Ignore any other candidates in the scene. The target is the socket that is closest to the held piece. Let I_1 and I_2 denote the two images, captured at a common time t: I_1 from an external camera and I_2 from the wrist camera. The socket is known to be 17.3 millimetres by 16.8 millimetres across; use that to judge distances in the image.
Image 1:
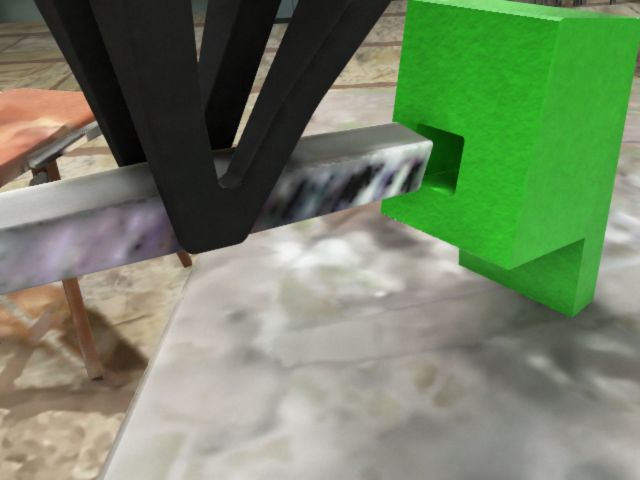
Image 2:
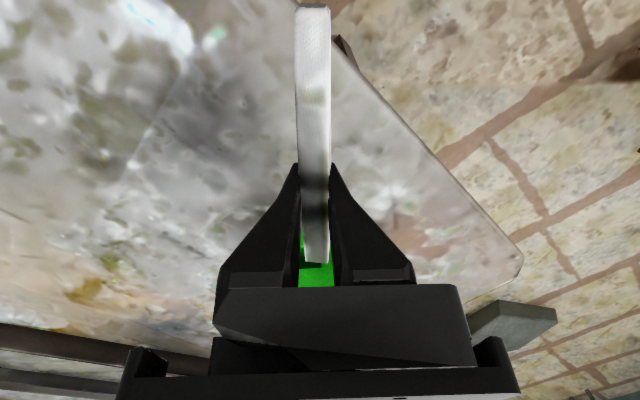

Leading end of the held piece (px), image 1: [409, 155]
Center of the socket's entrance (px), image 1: [435, 159]
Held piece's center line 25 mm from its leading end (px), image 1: [345, 169]
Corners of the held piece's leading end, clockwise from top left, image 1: [397, 120], [436, 141], [421, 191], [384, 168]
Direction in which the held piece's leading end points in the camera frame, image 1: [0.74, -0.22, 0.63]
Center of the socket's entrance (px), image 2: [309, 256]
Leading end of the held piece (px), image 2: [317, 252]
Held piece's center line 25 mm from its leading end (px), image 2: [317, 232]
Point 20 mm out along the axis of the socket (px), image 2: [308, 241]
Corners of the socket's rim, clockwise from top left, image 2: [296, 245], [321, 244], [322, 267], [296, 269]
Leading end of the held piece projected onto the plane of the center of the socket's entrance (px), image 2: [317, 256]
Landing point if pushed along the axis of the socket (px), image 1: [420, 153]

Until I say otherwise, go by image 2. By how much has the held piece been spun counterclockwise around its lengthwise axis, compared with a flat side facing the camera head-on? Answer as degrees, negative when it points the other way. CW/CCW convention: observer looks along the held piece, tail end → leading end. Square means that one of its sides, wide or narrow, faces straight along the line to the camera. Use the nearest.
-8.0

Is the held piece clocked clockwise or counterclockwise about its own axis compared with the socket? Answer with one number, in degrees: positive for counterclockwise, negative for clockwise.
-9.4

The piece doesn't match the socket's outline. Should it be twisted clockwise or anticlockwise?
anticlockwise

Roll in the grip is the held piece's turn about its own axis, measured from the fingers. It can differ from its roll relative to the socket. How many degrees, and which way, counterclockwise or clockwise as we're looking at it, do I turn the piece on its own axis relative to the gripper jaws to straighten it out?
7.9 degrees counterclockwise

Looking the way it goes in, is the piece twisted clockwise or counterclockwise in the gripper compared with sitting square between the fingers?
It's twisted clockwise in the gripper.

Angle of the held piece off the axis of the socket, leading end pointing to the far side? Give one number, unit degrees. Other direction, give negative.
-0.8

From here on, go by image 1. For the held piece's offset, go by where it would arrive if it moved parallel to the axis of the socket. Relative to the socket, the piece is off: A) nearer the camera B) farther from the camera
B

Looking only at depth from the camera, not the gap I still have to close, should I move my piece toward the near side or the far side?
Toward the near side.

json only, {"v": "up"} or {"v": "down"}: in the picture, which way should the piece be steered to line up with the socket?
{"v": "down"}
